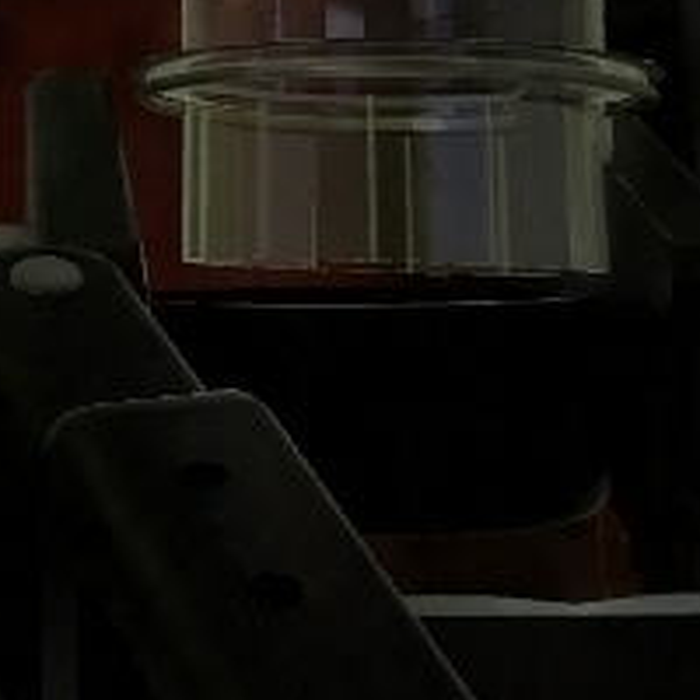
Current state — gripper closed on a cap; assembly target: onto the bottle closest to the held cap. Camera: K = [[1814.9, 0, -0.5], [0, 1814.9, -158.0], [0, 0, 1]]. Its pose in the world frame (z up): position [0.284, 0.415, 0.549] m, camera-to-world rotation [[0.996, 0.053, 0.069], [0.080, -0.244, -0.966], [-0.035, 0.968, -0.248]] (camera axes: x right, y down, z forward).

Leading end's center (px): [342, 293]
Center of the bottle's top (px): [392, 267]
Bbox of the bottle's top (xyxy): [183, 258, 612, 275]
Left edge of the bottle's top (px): [180, 261]
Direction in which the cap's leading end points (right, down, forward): [-0.01, -0.98, 0.20]
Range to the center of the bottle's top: 15.6 cm
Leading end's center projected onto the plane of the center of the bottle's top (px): [342, 266]
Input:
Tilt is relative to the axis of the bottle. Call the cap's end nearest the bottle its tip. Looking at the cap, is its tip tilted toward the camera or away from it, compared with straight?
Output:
toward
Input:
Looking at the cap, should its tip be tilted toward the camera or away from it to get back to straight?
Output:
away
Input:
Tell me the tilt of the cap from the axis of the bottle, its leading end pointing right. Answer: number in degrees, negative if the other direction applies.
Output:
-2
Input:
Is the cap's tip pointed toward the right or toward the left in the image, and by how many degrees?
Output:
Toward the left, 2°
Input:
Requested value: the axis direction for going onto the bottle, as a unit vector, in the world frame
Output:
[0.00, 0.00, -1.00]
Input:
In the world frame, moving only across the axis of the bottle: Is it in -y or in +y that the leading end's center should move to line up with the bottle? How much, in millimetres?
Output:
1 mm +y
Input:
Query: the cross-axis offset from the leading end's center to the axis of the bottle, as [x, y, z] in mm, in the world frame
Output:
[3.8, 1.5, 0.0]
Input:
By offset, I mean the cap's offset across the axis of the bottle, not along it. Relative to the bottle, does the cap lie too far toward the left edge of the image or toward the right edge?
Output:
It lies too far toward the left edge.
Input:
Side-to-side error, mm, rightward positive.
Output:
-4 mm
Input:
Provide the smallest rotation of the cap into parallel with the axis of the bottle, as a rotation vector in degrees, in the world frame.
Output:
[-2, -3, 0]
